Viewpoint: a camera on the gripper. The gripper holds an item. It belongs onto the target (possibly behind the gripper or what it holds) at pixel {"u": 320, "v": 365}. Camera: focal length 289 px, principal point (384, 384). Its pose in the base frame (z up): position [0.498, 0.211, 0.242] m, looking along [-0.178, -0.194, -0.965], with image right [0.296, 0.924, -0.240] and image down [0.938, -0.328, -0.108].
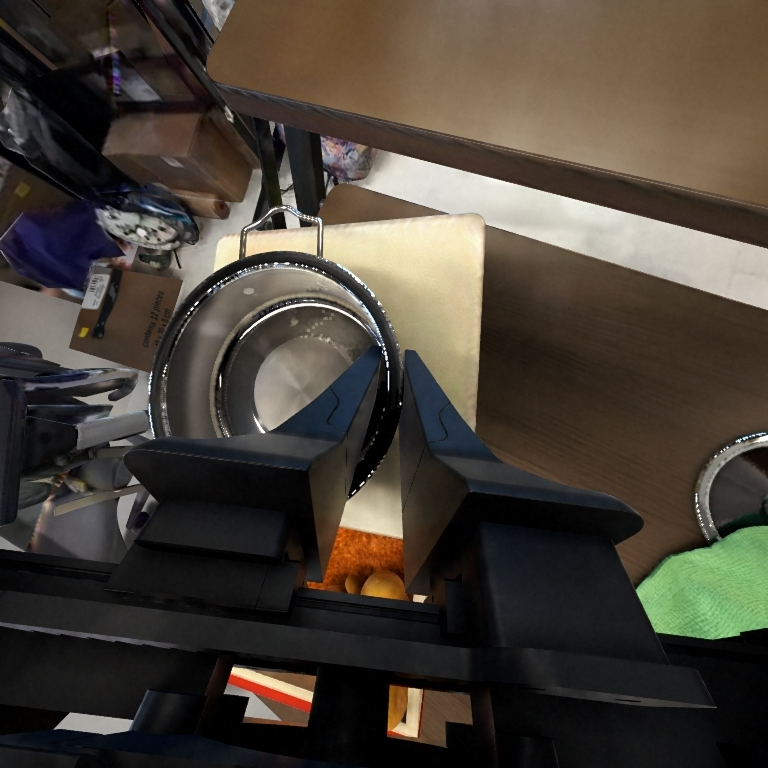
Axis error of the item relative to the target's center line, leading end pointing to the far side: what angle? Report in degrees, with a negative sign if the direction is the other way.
3
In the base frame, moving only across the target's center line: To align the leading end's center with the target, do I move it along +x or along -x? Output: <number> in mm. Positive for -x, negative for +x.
11.1
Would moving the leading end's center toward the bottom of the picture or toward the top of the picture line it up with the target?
up
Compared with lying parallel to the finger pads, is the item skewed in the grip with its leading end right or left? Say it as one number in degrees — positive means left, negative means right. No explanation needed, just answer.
-12
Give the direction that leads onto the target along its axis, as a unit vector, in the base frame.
[0.00, 0.00, -1.00]
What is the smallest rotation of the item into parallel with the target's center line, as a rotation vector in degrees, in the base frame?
[3, -1, 0]
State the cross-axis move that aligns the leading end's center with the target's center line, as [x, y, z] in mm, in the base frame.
[-11.1, 7.4, 0.0]
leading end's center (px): (303, 390)
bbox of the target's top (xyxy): [178, 209, 487, 554]
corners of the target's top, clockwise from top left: (215, 233), (487, 209), (469, 554), (178, 497)
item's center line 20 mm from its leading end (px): (279, 386)
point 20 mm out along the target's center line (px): (299, 357)
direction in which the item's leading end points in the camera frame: [0.19, 0.10, 0.98]
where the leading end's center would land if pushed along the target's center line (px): (312, 391)
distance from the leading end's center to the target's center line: 13.4 mm
